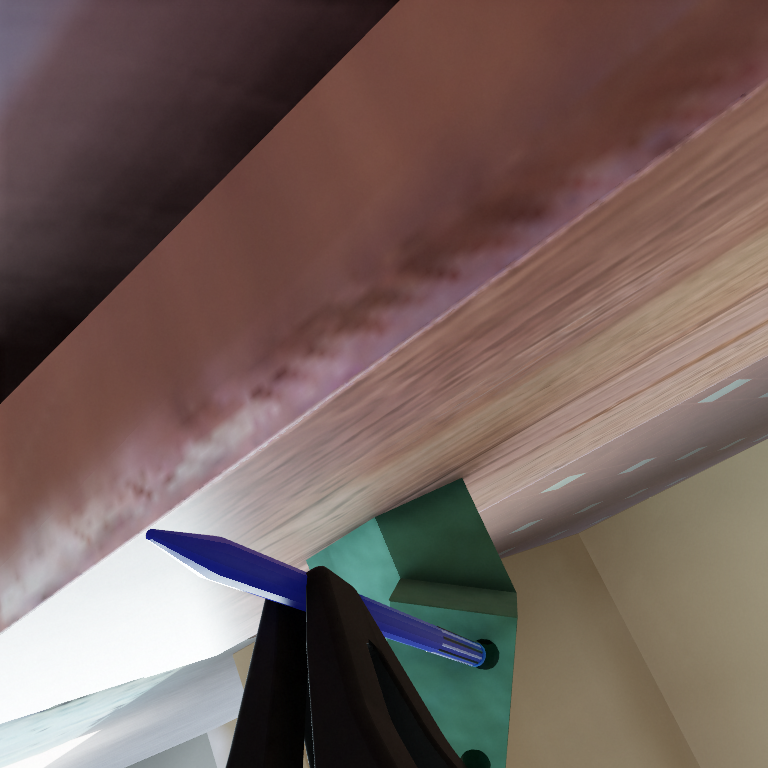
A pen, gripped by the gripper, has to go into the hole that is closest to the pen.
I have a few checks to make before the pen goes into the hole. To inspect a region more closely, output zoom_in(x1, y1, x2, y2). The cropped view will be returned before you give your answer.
zoom_in(390, 610, 540, 760)
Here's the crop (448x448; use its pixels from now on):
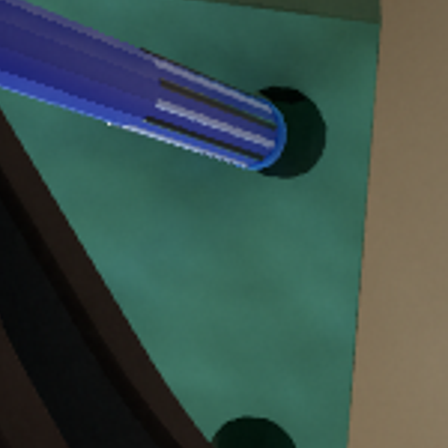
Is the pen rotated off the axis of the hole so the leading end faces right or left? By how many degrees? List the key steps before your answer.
Leading end at [258, 134]
50 mm back along its center line: [65, 63]
If it were straight, that would be at [230, 383]
The difference has a component of 199.8 px left
At about 12.84 px/mm, that's 199.8 / 12.84 = 15.6 mm
Its back end leans asin(15.6 / 50) = 18° that way, so its leading end points right
=> right, 18 degrees
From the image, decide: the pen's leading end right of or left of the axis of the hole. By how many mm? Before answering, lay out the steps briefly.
Leading end at [258, 134], hole at [280, 132]
Gap along the axis ≈ 3.4 mm
Pushed straight in, it lands at [259, 122]
Its miss has a component of 21.3 px left
Scale that way ≈ 10.05 px/mm
Offset = 21.3 / 10.05 = 2.1 mm
=> left, 2.1 mm
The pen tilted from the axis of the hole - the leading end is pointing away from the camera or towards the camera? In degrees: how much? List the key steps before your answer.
Leading end at [258, 134]
50 mm back along its center line: [65, 63]
If it were straight, that would be at [230, 383]
The difference has a component of 250.7 px towards the camera
At about 12.64 px/mm, that's 250.7 / 12.64 = 19.8 mm
Its back end leans asin(19.8 / 50) = 23° that way, so its leading end points away from the camera
=> away, 23 degrees
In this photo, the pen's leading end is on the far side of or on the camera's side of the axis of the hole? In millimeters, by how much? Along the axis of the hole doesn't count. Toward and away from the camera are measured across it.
camera's side, 0.7 mm
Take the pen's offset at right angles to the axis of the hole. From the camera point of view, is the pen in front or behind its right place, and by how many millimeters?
In front, 0.7 mm
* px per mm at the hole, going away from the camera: 9.8
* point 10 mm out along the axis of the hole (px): [276, 171]
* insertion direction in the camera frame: [0.17, 0.00, 0.99]
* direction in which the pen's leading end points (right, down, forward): [0.42, 0.42, 0.80]
